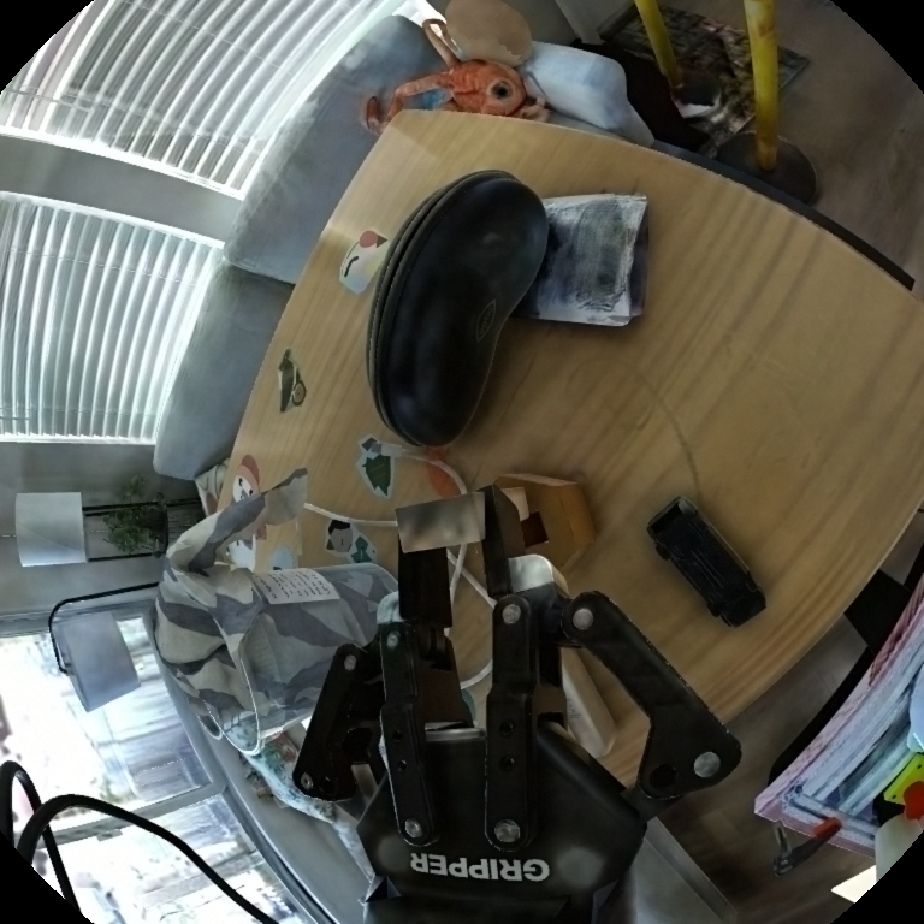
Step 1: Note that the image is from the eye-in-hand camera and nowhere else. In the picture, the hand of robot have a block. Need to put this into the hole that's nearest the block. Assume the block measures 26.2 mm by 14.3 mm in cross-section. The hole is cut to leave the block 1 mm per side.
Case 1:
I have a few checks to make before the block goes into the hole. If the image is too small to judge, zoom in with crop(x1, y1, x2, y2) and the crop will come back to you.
crop(280, 350, 580, 650)
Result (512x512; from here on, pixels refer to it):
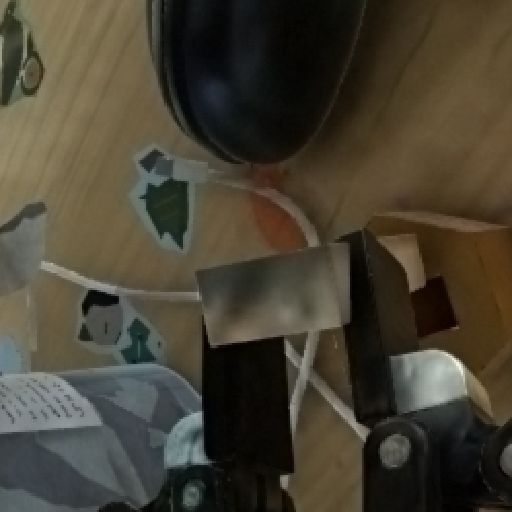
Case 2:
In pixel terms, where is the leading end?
(376, 268)
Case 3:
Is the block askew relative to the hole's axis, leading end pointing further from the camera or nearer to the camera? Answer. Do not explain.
Further
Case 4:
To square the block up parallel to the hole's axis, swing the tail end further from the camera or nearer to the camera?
Further
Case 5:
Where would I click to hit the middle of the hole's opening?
(407, 314)
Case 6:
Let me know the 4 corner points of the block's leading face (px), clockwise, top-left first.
(327, 252), (416, 233), (426, 284), (337, 301)
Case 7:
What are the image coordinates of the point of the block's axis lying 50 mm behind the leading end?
(314, 285)
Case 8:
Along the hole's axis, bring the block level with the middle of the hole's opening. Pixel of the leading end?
(387, 266)
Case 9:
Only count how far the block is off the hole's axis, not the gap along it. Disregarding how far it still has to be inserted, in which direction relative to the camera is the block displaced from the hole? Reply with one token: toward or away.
away
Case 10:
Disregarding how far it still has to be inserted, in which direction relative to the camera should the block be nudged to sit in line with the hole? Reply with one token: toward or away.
toward
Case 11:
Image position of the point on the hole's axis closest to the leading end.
(396, 318)
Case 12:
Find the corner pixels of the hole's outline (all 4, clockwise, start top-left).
(358, 301), (441, 272), (459, 328), (374, 354)
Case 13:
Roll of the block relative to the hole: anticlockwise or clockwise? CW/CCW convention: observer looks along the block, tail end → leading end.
Clockwise
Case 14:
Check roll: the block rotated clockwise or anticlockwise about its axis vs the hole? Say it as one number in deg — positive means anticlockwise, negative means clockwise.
-8
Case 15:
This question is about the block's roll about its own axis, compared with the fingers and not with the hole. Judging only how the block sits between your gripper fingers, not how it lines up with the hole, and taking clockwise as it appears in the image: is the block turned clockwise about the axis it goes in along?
Yes
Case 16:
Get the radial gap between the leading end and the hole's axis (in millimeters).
14.9 mm
